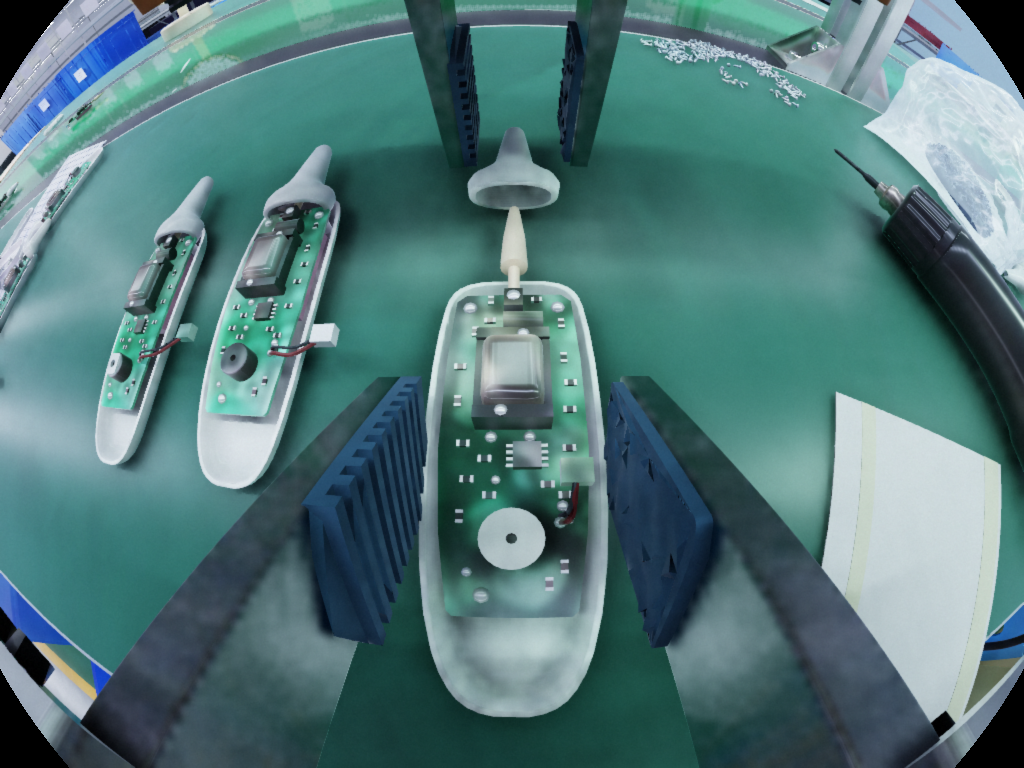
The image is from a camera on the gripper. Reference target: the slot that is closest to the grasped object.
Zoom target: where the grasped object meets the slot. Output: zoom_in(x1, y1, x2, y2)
zoom_in(440, 160, 570, 290)
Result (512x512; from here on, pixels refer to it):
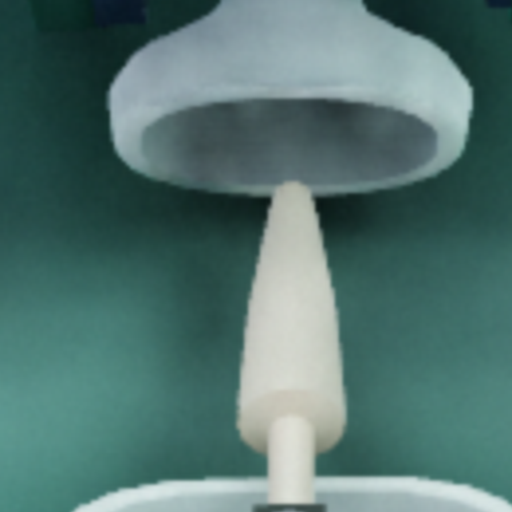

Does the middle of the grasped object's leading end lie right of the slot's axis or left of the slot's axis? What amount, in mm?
Right, 0.3 mm

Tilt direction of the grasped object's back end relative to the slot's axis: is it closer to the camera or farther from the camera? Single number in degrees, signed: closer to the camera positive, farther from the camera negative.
8

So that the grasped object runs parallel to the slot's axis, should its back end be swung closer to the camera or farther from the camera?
Farther

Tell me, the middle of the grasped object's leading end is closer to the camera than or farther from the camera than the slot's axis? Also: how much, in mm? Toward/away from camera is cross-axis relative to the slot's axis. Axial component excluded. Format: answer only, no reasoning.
Farther, 2.3 mm

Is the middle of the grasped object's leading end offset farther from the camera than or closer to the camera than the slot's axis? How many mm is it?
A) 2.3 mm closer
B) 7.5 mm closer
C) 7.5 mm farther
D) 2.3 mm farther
D
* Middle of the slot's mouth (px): (289, 142)
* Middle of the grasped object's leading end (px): (292, 195)
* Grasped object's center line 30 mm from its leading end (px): (290, 488)
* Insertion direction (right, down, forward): [0.01, -0.94, 0.35]
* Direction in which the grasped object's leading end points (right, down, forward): [0.01, -0.88, 0.48]
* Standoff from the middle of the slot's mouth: 3.5 mm
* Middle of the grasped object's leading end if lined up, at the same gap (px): (288, 174)
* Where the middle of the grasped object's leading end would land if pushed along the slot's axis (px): (293, 164)
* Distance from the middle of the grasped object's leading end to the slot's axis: 2.3 mm
